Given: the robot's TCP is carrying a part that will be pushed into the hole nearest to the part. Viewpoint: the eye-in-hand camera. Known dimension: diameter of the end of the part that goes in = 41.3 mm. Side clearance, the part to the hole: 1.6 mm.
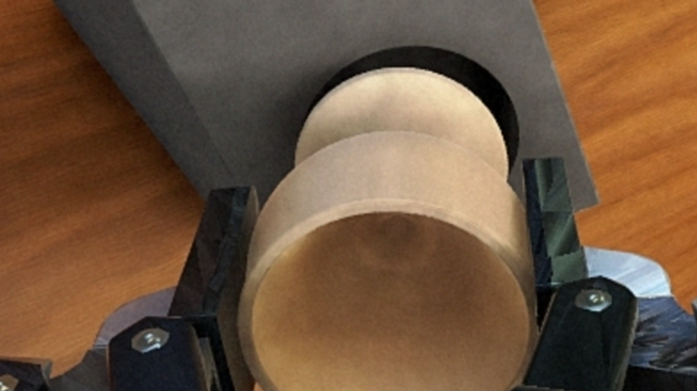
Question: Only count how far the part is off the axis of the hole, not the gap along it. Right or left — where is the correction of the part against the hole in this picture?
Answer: Right

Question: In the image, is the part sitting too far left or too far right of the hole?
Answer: Left

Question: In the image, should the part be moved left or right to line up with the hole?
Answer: Right

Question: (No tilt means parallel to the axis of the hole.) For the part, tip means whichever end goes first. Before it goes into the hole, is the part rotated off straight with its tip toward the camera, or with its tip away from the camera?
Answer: It's rotated with its tip away from the camera.

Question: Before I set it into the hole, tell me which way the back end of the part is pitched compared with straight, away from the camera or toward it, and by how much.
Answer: Toward the camera by 5°

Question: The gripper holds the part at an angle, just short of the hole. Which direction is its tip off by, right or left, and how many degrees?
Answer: Right, 6 degrees

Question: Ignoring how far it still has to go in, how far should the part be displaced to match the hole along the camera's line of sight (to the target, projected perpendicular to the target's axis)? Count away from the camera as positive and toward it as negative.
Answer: +1 mm

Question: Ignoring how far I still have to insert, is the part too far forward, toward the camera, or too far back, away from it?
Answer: It's too far forward.
